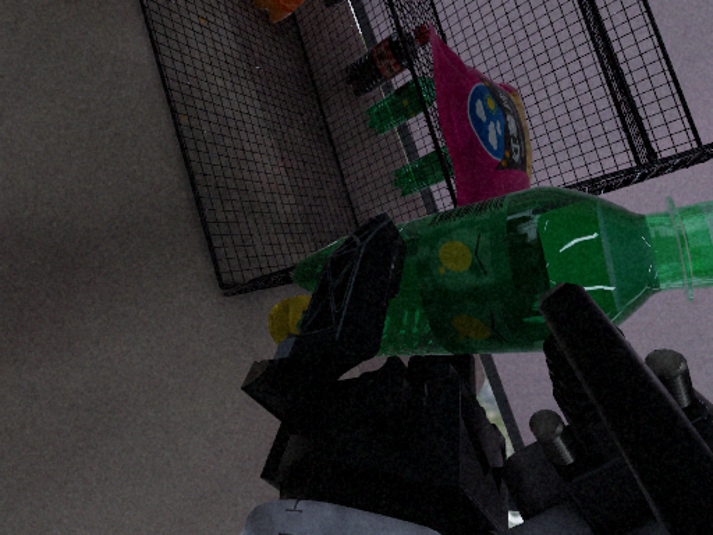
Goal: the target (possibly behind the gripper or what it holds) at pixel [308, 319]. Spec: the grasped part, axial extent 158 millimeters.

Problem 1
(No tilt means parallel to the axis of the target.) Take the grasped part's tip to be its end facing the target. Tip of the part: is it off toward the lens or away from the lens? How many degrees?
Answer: Away from the lens, 2°
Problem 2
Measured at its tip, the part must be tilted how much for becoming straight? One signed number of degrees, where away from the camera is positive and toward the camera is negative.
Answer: -2°
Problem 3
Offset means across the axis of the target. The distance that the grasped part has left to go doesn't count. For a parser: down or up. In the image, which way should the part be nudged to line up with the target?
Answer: down
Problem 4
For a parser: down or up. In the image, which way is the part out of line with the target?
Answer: up
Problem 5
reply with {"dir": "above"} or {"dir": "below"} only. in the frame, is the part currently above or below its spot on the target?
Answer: {"dir": "above"}
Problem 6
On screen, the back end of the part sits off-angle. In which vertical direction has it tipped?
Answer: Down
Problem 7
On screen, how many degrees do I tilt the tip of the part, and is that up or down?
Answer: 7°, down
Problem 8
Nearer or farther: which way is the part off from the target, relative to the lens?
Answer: Nearer
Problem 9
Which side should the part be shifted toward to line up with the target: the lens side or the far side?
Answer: the far side
